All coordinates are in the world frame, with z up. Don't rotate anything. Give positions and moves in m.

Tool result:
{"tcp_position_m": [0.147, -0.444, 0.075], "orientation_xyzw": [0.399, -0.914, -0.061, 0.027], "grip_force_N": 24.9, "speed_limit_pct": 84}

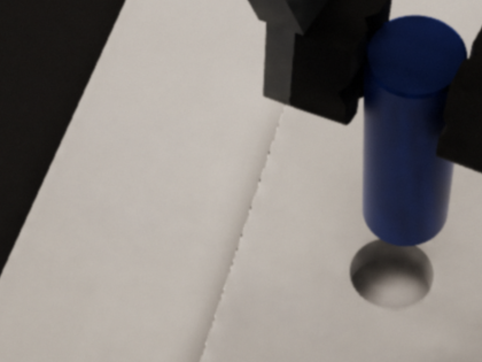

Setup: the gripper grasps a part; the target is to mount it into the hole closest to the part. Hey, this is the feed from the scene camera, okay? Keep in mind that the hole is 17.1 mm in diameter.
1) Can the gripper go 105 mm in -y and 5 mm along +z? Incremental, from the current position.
[0.000, -0.105, 0.005]

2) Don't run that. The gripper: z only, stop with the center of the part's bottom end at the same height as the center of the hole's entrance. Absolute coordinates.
[0.147, -0.444, 0.048]
